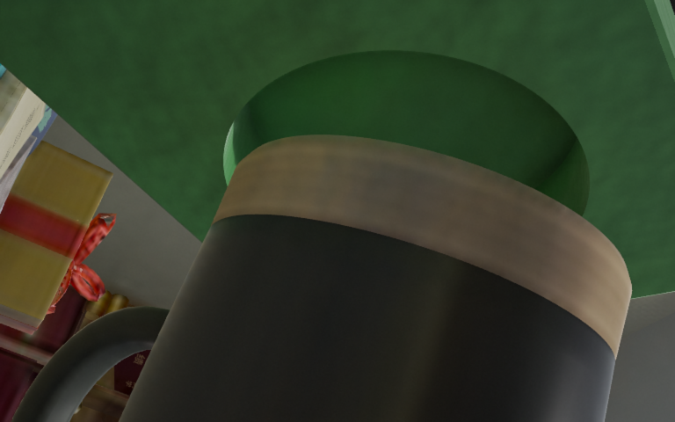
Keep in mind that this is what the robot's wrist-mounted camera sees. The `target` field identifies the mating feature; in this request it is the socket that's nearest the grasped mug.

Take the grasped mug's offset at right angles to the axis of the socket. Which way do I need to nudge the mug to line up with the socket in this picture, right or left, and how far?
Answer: Left, 6.3 mm
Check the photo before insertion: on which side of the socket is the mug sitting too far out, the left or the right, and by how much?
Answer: The right, 6.3 mm
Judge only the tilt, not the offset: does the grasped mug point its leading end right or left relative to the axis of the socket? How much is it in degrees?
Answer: Right, 11°
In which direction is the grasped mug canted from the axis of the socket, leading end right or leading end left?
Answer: Right
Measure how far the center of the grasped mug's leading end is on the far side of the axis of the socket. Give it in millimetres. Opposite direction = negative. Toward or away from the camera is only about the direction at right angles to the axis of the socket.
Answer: -12.4
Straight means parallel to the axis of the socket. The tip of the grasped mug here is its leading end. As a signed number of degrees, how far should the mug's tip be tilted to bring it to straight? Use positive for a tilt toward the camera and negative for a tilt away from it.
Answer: -18°
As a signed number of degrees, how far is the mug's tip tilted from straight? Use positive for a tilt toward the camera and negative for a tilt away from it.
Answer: +18°
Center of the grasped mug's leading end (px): (425, 230)
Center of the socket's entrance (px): (399, 193)
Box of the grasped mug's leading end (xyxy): [245, 128, 630, 305]
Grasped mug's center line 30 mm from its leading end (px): (376, 377)
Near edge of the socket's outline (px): (413, 48)
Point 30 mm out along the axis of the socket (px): (383, 305)
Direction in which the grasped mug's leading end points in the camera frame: [0.33, -0.89, 0.33]
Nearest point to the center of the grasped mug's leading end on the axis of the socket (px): (389, 263)
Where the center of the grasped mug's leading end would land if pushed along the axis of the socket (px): (432, 159)
